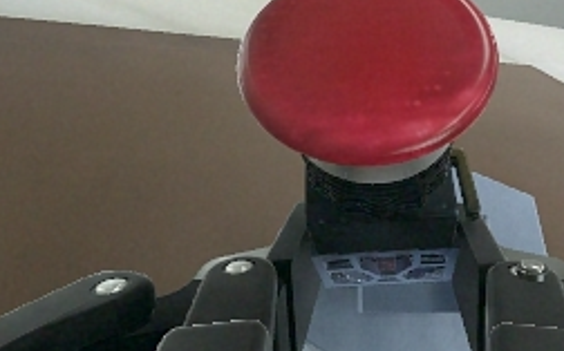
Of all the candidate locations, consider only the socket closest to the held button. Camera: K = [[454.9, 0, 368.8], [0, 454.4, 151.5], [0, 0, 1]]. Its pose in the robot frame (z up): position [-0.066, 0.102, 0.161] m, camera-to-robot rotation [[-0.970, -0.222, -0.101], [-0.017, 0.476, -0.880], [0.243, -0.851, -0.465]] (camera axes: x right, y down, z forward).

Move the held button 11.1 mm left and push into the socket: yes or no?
No. That move goes the wrong way. Roll the held button 2° clockwise, as seen from its tail end. Shift the held button 11.1 mm right. Then push it straight in.
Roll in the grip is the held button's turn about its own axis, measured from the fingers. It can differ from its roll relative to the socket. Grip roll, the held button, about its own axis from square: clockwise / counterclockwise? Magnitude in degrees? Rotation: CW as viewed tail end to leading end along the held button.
counterclockwise, 2°
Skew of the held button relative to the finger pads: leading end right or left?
right
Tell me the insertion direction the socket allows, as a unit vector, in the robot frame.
[-0.28, -0.44, -0.85]
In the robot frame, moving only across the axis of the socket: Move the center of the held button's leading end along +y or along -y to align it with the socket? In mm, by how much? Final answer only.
+y, 1.2 mm
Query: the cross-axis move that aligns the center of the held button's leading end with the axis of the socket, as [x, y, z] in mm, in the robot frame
[-10.7, 1.2, 3.0]
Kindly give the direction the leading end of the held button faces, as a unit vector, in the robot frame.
[-0.29, -0.46, -0.84]
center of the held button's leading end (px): (385, 247)
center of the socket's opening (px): (424, 260)
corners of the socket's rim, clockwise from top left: (356, 217), (487, 213), (503, 311), (354, 314)
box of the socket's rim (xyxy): [354, 213, 503, 314]
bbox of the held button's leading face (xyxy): [324, 208, 452, 289]
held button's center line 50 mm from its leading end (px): (371, 147)
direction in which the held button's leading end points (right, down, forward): [0.09, 0.56, 0.82]
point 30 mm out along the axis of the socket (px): (427, 214)
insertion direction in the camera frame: [0.08, 0.58, 0.81]
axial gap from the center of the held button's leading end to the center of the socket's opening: 8.2 mm
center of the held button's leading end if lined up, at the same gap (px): (425, 249)
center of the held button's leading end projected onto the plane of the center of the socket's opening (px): (387, 258)
